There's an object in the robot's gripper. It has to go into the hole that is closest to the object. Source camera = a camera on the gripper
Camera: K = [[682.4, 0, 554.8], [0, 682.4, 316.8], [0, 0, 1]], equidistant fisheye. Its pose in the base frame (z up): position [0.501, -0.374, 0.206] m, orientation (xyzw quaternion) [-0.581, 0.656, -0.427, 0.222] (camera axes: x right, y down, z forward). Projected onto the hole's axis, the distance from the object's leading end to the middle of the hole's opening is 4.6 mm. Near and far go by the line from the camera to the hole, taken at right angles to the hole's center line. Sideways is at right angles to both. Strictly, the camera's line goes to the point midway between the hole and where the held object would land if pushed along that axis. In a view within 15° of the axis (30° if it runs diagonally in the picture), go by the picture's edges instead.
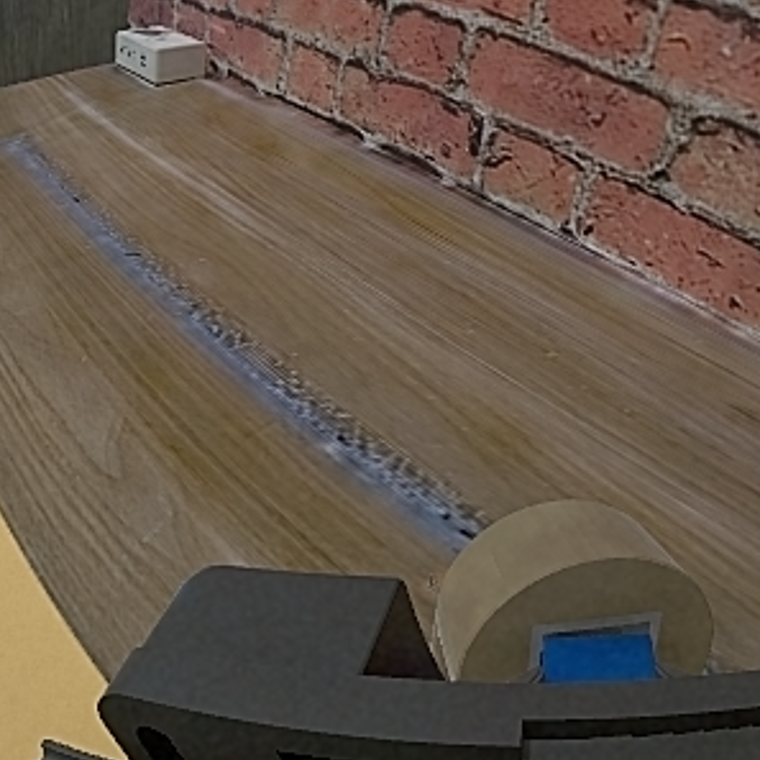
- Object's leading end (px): (598, 672)
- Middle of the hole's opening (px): (592, 671)
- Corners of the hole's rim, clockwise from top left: (542, 633), (651, 621), (635, 703), (534, 718)
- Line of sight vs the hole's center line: 44 degrees
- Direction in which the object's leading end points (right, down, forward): [0.01, -0.23, 0.97]
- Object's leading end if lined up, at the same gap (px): (598, 682)
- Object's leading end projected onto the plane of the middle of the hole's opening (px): (591, 661)
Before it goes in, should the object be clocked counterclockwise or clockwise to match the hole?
clockwise
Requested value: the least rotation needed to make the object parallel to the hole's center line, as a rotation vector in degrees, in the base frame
[7, 5, 16]
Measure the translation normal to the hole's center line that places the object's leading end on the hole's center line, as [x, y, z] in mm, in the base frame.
[-1.5, -0.5, -3.1]
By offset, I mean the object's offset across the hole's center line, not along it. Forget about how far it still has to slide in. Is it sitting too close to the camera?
Yes
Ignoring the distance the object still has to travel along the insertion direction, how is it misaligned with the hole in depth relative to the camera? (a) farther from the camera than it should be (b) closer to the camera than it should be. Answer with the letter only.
b
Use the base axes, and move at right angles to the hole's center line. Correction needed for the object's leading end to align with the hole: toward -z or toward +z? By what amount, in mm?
-z, 3 mm
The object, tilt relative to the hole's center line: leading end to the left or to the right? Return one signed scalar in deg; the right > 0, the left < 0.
+18
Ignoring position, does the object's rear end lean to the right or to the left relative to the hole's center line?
Left
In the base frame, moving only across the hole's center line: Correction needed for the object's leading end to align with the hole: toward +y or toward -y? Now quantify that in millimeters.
-y, 1 mm
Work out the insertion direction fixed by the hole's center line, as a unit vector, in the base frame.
[0.90, 0.00, -0.43]
